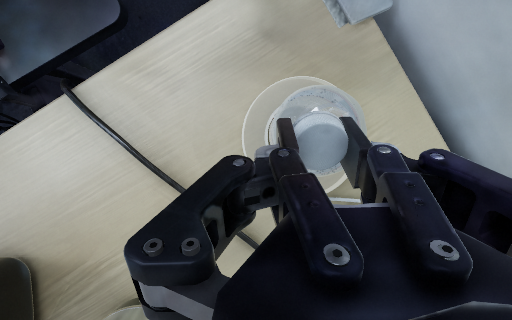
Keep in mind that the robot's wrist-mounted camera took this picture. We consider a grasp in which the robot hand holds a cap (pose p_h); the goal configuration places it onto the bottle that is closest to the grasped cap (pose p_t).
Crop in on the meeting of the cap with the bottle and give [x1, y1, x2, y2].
[240, 60, 390, 210]
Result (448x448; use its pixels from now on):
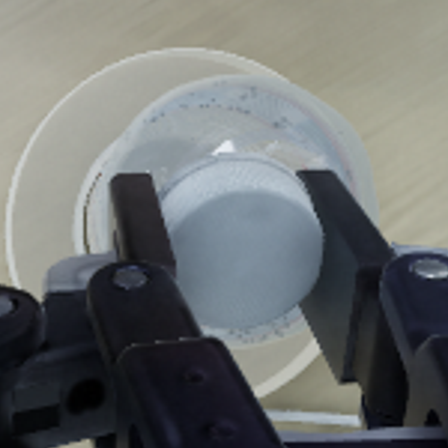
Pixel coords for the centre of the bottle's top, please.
(281, 204)
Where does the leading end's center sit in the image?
(227, 227)
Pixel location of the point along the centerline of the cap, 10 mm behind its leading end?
(238, 256)
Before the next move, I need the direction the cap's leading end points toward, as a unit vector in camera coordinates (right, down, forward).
[-0.02, -0.53, 0.85]
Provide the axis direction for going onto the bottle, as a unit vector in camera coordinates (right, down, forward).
[0.02, -0.06, 1.00]
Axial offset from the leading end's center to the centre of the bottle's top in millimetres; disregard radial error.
Unclear when looking along the axis: probably 1 to 20 mm. A side view would settle it.
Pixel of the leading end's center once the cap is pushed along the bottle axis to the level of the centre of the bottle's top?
(215, 228)
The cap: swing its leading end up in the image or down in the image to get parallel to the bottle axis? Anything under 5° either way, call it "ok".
Down
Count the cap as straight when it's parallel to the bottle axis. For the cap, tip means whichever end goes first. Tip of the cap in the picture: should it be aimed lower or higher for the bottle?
lower
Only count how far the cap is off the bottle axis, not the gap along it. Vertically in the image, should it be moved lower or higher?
Higher
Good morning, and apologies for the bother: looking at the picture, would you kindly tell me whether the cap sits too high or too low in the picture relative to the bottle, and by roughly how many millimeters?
Too low, by 4.4 mm
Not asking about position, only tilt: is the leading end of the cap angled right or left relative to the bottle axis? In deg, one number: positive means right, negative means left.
-1.9
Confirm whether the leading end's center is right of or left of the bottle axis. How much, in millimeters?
Left, 12.0 mm
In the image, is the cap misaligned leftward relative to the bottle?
Yes
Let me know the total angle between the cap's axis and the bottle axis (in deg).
28.5°
